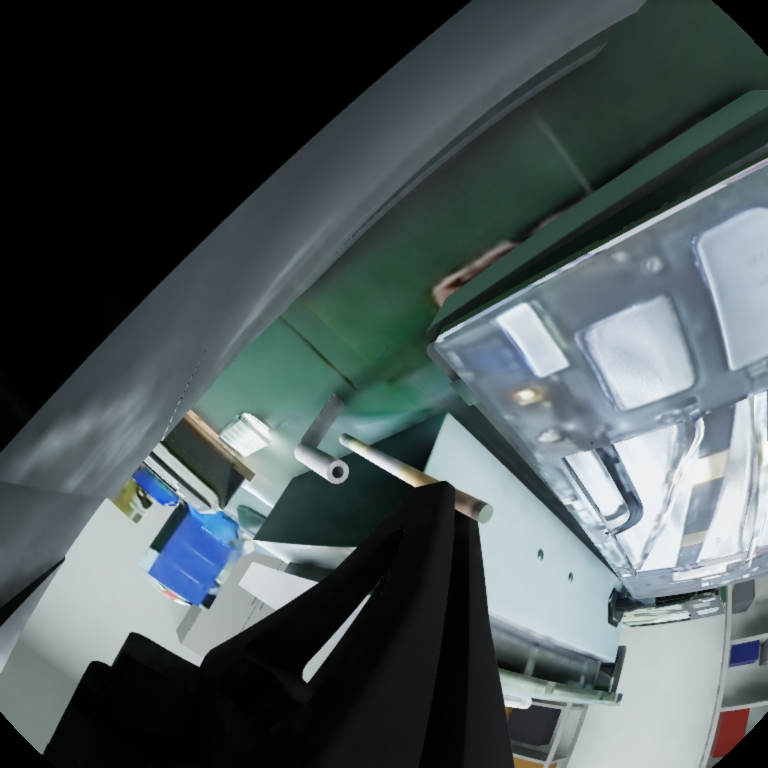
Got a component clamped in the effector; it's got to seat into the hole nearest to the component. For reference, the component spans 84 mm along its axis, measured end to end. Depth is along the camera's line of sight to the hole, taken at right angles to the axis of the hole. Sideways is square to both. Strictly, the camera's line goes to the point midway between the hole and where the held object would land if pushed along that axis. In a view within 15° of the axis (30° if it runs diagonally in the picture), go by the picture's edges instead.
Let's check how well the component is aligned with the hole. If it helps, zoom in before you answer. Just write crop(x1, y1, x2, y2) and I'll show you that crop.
crop(290, 400, 420, 530)
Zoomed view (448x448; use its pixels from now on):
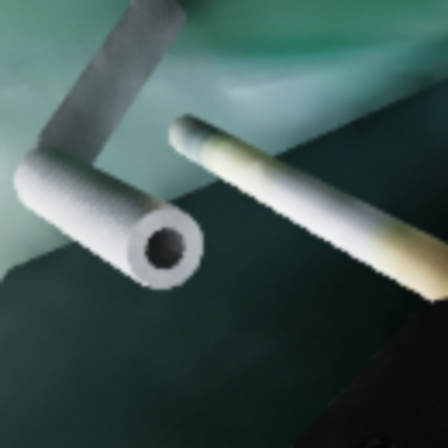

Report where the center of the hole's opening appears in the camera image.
(165, 249)

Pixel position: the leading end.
(186, 133)

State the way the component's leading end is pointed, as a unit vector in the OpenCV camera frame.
[-0.48, -0.07, 0.88]

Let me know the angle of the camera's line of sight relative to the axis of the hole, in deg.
28

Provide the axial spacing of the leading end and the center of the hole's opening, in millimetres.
3.4

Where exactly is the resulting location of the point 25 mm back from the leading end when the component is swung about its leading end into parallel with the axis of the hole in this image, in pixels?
(286, 168)

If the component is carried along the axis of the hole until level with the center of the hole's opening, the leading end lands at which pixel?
(175, 129)

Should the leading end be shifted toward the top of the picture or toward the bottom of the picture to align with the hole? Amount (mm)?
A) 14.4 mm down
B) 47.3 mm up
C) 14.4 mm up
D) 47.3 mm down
A

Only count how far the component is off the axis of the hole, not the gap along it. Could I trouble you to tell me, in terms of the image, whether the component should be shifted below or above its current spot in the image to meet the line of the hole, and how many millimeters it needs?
Below, 14.4 mm

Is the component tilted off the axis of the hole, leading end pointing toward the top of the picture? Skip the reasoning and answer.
Yes

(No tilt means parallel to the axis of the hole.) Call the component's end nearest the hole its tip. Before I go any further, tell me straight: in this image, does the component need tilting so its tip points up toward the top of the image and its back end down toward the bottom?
No
